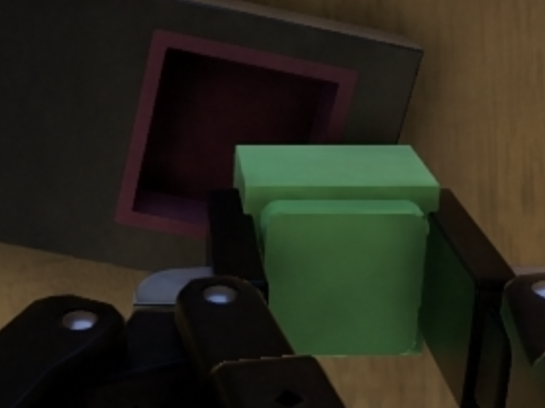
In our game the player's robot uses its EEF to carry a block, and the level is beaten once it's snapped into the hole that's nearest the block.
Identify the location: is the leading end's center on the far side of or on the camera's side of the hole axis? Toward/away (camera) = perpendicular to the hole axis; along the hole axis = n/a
far side
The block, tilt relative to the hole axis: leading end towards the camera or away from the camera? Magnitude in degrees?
4.3° towards
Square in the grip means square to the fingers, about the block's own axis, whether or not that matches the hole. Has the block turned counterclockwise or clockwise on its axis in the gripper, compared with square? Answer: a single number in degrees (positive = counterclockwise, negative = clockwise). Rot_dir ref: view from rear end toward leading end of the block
-0.7
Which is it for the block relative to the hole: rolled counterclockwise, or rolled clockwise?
counterclockwise
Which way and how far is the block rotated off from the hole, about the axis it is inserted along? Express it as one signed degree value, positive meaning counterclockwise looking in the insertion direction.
+11.4°
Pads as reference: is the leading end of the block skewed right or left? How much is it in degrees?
0.2° left
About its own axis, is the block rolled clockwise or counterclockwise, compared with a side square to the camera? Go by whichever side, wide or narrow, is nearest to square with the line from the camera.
clockwise
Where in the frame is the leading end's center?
(317, 224)
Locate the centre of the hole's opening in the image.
(233, 148)
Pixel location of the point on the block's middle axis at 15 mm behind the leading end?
(332, 261)
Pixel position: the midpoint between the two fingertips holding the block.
(323, 237)
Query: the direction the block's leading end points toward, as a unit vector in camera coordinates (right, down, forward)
[-0.03, -0.33, 0.94]
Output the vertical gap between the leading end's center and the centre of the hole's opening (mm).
5.6
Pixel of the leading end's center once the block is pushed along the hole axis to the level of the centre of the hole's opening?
(313, 214)
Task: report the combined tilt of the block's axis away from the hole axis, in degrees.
4.3
